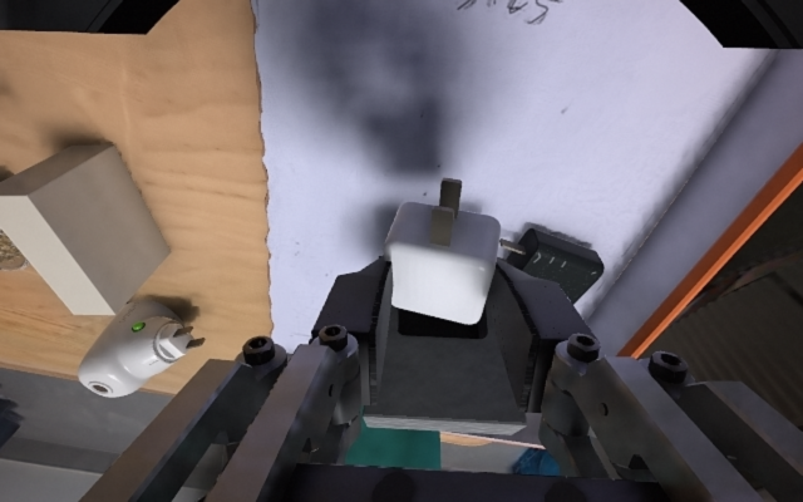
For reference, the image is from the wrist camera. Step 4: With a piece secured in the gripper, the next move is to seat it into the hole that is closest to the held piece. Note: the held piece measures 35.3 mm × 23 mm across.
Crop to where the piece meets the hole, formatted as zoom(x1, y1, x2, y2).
zoom(370, 160, 630, 420)
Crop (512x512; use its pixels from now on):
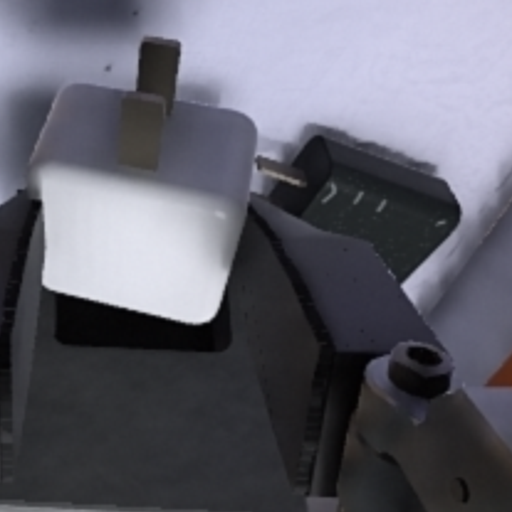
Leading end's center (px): [132, 264]
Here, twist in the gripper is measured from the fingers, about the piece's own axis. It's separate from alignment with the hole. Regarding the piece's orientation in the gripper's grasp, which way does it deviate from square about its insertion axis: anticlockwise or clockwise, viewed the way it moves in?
Clockwise
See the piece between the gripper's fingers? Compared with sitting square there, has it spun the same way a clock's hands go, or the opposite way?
It has spun the same way as a clock's hands, by 13°.
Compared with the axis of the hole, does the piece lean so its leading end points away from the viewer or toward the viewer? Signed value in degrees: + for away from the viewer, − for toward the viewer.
-5
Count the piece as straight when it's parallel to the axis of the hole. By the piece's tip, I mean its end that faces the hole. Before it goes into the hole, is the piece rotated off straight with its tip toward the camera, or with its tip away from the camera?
It's rotated with its tip toward the camera.
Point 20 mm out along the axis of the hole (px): [151, 249]
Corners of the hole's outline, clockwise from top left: [58, 239], [224, 247], [233, 353], [51, 344]
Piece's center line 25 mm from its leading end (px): [140, 186]
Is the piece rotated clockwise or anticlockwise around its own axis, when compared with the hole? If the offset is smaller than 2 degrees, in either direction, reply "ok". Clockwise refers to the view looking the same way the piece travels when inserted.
Clockwise
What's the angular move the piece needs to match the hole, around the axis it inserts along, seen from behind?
13 degrees counterclockwise
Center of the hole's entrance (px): [141, 294]
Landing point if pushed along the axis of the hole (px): [127, 290]
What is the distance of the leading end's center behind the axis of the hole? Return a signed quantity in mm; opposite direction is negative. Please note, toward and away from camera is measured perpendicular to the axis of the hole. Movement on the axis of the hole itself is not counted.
0.1
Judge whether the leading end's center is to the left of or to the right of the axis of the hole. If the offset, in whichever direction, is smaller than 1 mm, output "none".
Left
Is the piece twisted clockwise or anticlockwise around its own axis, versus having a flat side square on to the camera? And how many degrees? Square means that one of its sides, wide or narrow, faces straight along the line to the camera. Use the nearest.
8 degrees clockwise
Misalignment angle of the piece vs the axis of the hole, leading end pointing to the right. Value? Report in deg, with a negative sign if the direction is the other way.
2
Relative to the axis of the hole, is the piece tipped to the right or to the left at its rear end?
Left
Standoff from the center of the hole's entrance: 12.4 mm
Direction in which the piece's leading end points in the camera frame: [0.02, 0.63, 0.78]
